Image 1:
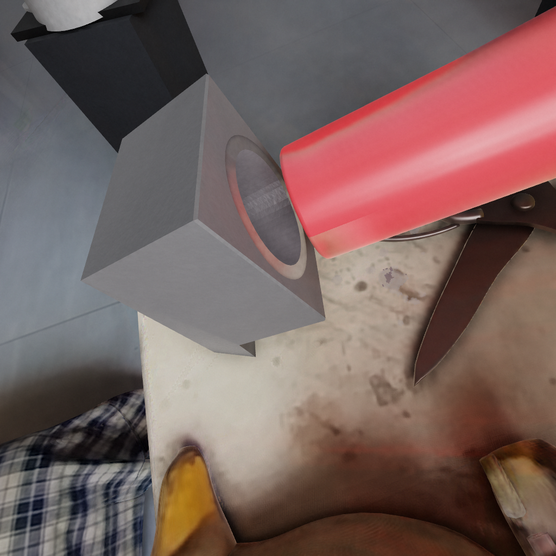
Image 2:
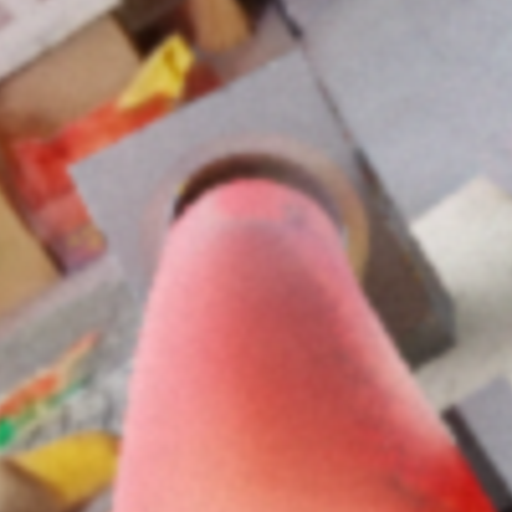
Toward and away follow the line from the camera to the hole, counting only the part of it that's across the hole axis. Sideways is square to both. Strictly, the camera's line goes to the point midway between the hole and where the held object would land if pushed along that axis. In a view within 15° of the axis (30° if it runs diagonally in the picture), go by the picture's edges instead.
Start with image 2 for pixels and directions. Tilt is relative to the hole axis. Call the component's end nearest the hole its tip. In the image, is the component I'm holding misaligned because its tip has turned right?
No
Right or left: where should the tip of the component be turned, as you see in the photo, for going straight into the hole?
right
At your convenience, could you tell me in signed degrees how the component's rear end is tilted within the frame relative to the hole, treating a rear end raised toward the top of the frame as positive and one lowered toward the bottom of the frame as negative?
-2°
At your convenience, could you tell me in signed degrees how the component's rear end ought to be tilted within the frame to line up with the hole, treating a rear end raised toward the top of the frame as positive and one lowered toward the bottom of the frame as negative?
+2°
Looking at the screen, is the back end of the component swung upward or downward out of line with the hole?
downward
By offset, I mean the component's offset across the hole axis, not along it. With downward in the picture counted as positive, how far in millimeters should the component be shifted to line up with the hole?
-4.0 mm
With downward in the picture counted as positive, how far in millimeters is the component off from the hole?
+4.0 mm
